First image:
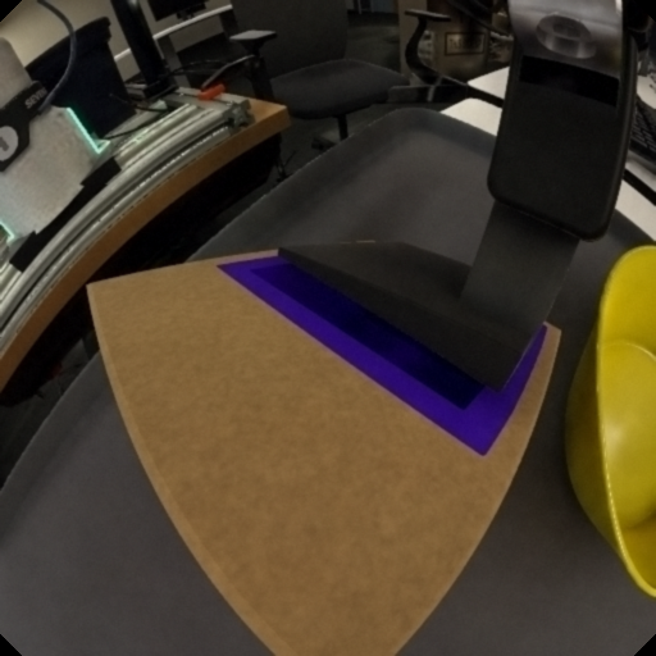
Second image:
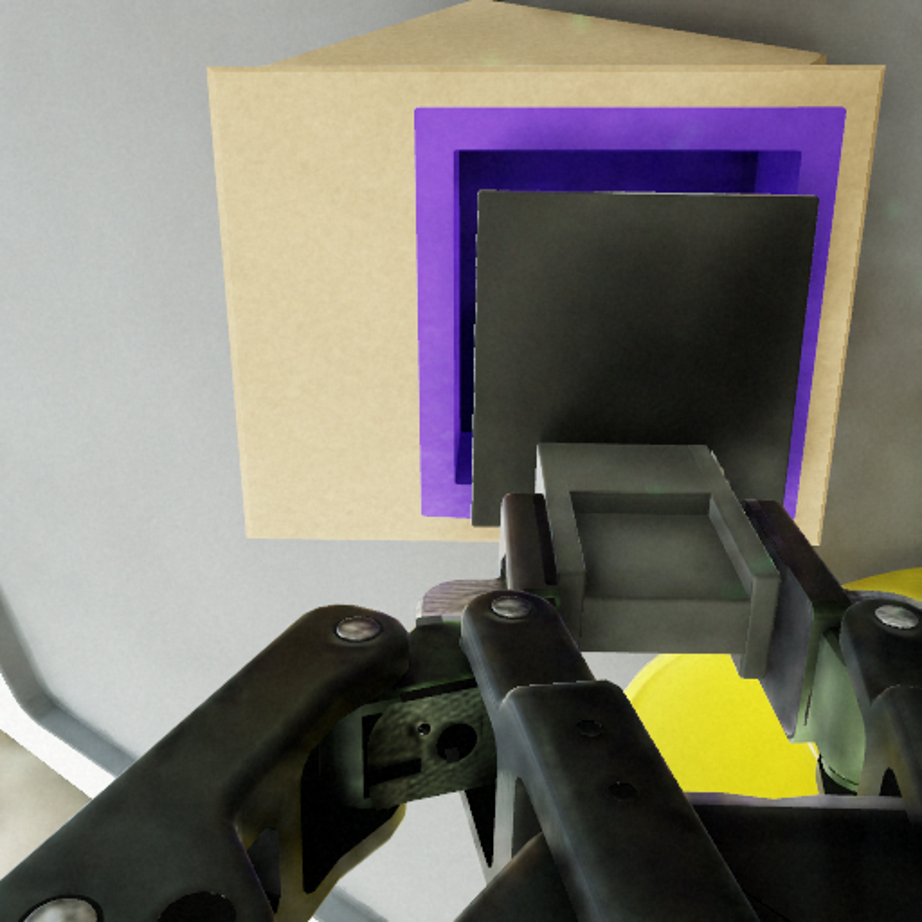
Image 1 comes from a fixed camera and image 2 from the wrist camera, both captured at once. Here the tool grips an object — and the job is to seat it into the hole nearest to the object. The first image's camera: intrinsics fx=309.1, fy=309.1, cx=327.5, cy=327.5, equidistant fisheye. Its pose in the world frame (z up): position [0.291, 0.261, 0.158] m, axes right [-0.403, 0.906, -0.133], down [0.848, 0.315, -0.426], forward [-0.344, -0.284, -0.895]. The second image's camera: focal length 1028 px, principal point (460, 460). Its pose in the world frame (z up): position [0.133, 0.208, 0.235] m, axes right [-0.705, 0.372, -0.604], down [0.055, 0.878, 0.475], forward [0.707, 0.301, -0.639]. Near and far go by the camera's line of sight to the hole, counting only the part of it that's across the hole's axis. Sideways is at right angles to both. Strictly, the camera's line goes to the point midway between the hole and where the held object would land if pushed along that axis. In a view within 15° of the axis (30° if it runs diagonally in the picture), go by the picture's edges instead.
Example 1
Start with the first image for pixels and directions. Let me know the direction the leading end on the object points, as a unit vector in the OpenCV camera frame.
[-0.20, 0.84, 0.50]
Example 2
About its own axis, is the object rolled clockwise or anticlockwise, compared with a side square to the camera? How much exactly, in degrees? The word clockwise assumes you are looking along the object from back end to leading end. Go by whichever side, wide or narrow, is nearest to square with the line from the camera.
22.2° clockwise
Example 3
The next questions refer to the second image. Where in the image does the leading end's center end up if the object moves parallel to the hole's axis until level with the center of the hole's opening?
(630, 356)
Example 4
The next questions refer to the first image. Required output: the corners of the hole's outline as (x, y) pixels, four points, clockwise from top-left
(248, 270), (380, 251), (529, 322), (466, 412)
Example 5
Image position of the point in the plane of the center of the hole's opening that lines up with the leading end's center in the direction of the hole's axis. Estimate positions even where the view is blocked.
(426, 302)
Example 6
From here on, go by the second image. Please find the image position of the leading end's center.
(632, 362)
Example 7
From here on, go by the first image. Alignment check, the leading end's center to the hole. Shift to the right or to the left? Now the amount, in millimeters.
5.8 mm left
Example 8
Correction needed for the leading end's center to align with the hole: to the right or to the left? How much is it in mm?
5.8 mm left
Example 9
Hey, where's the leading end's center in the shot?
(430, 289)
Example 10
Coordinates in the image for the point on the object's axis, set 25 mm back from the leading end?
(460, 201)
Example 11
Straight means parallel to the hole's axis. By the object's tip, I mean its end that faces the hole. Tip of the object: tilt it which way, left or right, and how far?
2.1° to the right
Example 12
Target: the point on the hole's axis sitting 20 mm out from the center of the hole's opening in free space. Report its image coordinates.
(426, 227)
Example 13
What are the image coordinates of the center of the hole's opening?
(406, 296)
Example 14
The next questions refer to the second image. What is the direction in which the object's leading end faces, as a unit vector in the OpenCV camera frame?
[0.01, -0.39, 0.92]
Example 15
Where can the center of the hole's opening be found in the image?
(617, 329)
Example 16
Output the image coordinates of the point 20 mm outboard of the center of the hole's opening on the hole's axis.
(630, 358)
